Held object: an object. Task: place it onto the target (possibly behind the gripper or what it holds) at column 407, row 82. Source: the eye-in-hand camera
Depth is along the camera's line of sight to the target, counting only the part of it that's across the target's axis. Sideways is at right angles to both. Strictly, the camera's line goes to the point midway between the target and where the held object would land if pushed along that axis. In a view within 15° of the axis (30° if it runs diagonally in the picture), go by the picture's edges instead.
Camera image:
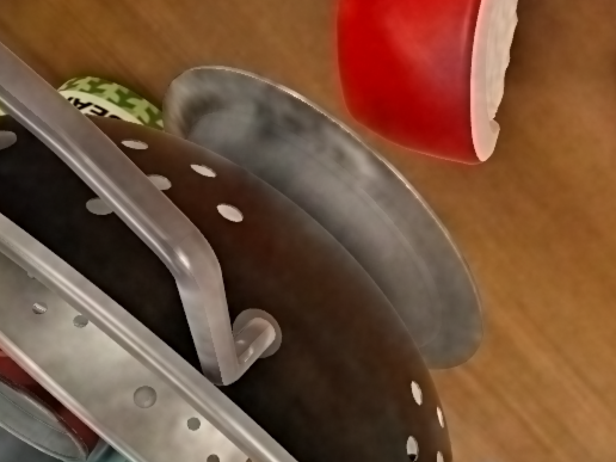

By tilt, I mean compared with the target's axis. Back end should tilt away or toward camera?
toward
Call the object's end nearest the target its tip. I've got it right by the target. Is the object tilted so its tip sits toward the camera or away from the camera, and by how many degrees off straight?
Tip toward the camera, 9°
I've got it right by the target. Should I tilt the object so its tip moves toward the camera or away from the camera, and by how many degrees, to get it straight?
Tip away from the camera, 9°
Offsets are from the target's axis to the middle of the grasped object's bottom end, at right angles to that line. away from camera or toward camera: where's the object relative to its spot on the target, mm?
away from camera, 3.3 mm
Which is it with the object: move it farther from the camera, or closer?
Move it closer to the camera, 3.3 mm.
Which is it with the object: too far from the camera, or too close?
Too far from the camera, 3.3 mm.
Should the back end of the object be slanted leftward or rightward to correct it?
It should be slanted rightward.
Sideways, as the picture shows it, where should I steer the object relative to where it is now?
Further left
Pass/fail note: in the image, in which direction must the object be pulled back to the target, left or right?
Left
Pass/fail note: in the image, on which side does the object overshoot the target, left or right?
Right
